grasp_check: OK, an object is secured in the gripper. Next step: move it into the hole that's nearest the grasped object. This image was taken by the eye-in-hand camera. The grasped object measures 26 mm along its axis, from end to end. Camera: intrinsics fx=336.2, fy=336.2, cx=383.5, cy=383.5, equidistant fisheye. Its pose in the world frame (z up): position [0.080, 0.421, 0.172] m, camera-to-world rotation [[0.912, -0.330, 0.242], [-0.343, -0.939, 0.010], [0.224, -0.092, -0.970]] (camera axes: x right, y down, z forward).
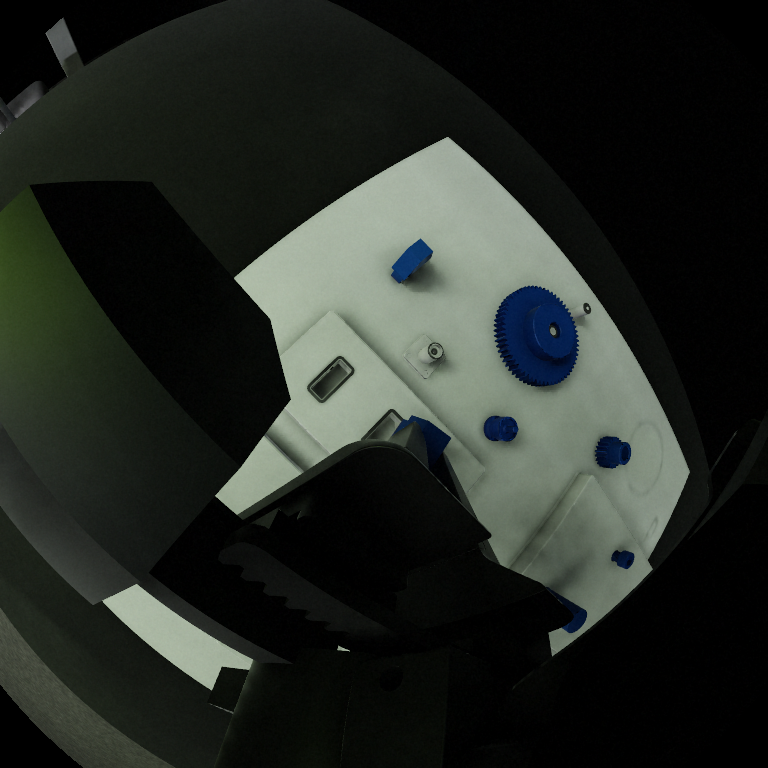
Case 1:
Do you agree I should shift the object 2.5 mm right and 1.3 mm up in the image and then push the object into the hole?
Not yet. That move goes the wrong way. Tilt the object's back end 6 degrees left and 8 degrees up in the image, pivoting on its leading end. Move the object 2.5 mm left and 1.3 mm up in the image. Then guide it straight in.
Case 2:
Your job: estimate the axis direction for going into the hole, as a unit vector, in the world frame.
[0.00, 0.00, -1.00]
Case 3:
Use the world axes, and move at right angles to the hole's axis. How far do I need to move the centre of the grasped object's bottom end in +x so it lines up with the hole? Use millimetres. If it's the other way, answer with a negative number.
-1.9
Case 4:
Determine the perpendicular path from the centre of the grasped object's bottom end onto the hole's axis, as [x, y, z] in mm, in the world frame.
[-1.9, 2.1, 0.0]
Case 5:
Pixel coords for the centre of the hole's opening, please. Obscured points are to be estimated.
[385, 434]
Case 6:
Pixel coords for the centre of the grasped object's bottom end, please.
[399, 439]
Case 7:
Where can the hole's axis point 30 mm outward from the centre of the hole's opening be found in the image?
[403, 438]
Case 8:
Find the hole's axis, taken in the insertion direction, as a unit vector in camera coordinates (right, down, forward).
[-0.22, 0.09, 0.97]
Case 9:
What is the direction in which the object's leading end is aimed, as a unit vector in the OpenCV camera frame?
[-0.32, -0.05, 0.95]
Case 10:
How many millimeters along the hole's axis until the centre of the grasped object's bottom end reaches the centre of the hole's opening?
Can't tell exactly when looking along the axis: about 7 to 24 mm. A side view would settle it.
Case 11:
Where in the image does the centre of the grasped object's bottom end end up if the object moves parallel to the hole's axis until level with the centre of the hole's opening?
[390, 437]
